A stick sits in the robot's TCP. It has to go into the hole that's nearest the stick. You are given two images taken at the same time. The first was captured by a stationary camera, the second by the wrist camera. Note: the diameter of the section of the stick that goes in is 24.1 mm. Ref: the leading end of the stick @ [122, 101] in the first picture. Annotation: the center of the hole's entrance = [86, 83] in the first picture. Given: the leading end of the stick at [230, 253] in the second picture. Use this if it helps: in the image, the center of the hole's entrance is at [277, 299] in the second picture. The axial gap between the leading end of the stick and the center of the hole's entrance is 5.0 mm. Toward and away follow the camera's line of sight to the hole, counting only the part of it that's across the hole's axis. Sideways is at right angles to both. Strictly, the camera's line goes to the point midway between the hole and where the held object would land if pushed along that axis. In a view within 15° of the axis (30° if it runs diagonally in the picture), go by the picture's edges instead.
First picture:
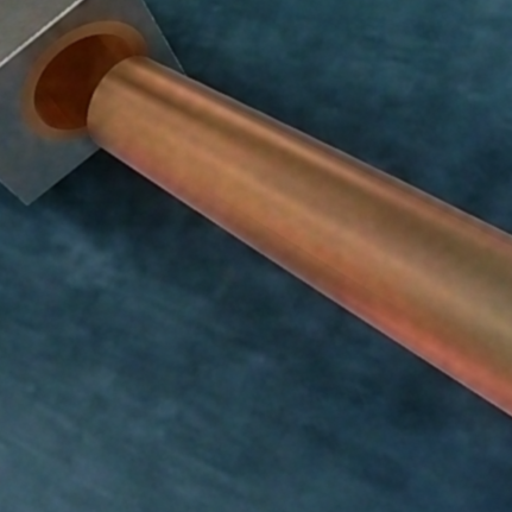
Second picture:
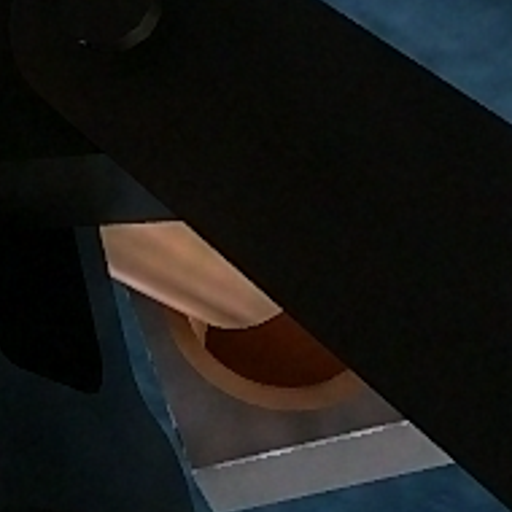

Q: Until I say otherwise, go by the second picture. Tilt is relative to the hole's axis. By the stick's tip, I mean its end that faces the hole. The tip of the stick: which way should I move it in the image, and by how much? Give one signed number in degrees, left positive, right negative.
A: 16°

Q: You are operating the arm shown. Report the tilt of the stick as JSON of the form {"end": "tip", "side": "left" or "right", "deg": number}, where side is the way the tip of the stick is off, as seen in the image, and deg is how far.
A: {"end": "tip", "side": "right", "deg": 16}

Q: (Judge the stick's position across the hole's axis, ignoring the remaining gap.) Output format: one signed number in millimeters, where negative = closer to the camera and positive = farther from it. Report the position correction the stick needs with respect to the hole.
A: -6

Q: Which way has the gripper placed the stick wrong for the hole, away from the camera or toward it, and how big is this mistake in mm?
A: Away from the camera, 6 mm.

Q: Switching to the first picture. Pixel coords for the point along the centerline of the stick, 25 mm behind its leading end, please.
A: [204, 148]

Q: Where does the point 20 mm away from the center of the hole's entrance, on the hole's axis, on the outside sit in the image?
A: [130, 137]

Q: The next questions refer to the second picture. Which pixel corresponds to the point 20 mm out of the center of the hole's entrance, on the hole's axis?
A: [267, 258]

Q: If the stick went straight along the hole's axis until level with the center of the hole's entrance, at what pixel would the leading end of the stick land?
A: [233, 263]

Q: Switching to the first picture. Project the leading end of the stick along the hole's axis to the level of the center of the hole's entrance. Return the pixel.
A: [111, 89]

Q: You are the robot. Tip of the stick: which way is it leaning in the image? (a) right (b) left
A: b

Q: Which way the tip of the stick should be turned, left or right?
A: It should be turned to the right.
